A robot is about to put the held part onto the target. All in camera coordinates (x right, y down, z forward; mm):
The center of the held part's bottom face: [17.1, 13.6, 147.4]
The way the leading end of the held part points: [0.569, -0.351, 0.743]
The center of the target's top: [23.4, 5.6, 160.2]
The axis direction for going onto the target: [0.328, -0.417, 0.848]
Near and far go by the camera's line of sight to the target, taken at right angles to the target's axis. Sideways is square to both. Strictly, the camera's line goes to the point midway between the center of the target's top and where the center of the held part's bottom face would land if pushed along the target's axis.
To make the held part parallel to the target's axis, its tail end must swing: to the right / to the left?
right
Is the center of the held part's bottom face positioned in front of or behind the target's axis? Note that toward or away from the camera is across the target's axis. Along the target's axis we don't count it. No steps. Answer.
behind
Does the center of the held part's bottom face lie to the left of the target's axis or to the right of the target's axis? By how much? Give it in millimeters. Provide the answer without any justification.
left, 0.6 mm
